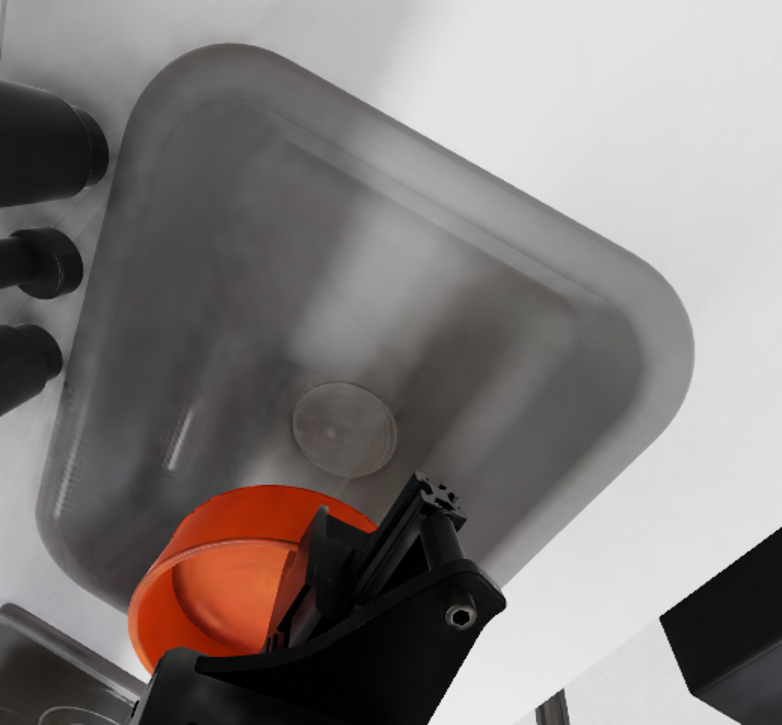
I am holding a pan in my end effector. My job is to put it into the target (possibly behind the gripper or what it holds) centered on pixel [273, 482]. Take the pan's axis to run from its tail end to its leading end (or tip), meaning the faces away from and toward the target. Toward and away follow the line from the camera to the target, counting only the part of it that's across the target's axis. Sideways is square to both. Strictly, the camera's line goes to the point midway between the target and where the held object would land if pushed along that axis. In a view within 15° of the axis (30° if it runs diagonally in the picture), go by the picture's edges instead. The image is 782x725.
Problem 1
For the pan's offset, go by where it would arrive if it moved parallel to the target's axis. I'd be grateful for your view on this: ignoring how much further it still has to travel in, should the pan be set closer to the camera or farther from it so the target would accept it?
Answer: closer

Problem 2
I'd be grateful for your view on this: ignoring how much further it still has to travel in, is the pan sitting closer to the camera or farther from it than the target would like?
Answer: farther

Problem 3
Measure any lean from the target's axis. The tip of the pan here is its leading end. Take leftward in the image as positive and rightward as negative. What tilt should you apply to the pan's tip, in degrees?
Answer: -12°

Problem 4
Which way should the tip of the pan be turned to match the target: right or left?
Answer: Right

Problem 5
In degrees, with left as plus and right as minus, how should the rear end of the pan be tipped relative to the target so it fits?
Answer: +12°

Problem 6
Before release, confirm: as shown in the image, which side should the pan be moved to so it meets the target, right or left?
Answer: Left

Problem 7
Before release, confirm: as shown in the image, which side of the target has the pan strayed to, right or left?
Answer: Right
